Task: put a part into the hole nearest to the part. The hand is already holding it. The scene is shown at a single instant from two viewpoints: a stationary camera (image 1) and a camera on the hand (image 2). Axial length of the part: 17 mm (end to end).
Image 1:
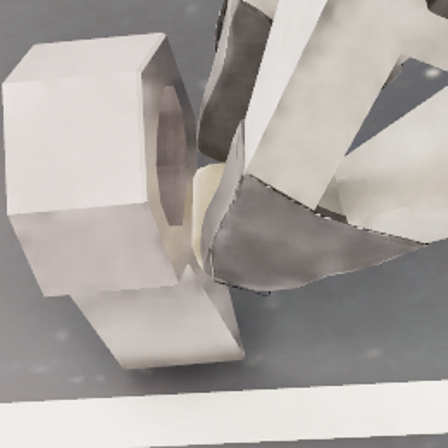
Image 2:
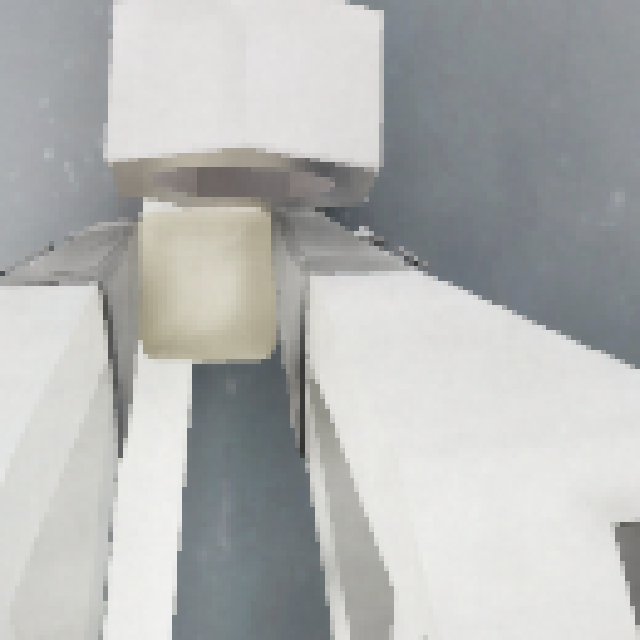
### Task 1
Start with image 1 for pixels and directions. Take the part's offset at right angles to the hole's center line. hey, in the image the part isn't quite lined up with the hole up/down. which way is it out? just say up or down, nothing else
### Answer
down
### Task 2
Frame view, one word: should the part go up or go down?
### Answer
up
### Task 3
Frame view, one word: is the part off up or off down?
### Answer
down
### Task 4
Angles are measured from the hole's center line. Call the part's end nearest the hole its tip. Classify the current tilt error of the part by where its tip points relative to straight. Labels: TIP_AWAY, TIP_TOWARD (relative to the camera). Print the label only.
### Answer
TIP_TOWARD
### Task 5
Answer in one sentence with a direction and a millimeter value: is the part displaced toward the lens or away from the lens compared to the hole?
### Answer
It is displaced 3.1 mm away from the lens.
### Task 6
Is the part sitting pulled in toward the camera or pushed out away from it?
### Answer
Pushed out away from the camera, 3.1 mm.
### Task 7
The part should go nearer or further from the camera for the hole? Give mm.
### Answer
Nearer, 3.1 mm.
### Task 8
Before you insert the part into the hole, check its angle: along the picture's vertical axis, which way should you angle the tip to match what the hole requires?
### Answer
Up
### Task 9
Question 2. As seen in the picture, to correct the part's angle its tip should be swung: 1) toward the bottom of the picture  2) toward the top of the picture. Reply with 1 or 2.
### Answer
2
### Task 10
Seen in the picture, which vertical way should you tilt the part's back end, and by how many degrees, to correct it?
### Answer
Down, 3°
